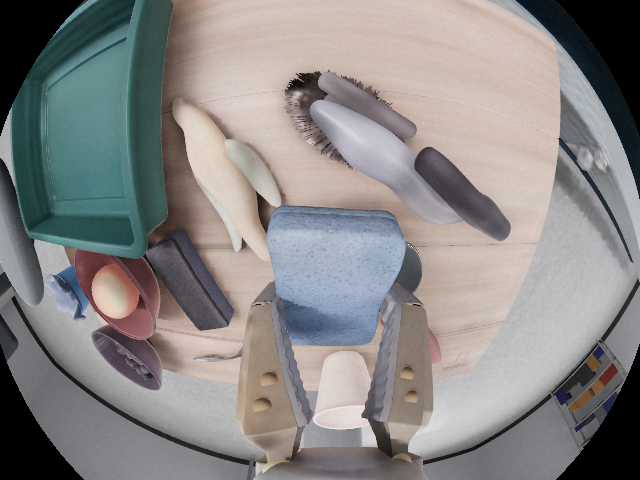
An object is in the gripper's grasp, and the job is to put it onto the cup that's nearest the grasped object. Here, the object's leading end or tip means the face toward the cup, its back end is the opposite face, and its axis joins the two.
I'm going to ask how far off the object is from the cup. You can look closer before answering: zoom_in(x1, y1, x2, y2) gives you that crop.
zoom_in(170, 90, 520, 440)
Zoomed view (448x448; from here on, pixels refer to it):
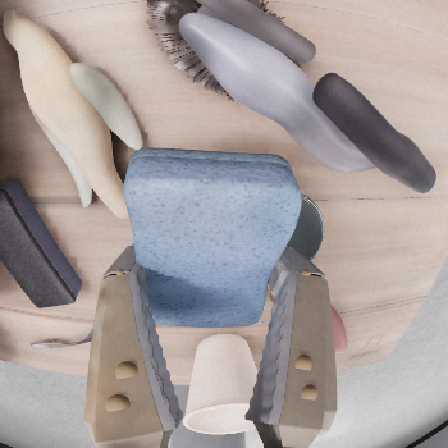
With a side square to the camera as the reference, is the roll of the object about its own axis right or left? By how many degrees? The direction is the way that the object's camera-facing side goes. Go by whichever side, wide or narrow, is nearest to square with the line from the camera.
3° right
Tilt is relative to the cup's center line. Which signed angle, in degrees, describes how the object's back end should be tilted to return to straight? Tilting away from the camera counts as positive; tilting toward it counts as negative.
-14°
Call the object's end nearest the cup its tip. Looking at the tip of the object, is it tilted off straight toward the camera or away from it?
Toward
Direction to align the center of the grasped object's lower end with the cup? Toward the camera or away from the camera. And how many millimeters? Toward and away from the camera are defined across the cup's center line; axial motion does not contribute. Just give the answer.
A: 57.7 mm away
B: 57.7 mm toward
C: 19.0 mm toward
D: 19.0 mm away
D
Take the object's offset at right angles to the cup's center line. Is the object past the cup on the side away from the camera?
No
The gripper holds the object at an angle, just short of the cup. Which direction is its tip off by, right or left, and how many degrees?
Right, 4 degrees
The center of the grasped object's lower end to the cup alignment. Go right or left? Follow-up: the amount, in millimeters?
31.9 mm right
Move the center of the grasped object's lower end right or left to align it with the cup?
Right
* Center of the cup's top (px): (269, 242)
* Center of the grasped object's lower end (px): (207, 245)
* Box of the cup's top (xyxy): [210, 188, 324, 285]
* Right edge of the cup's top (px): (324, 227)
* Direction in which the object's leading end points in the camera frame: [0.01, -0.65, 0.76]
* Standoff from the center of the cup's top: 16.3 mm
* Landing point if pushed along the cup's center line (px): (206, 227)
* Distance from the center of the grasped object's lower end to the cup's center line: 37.1 mm
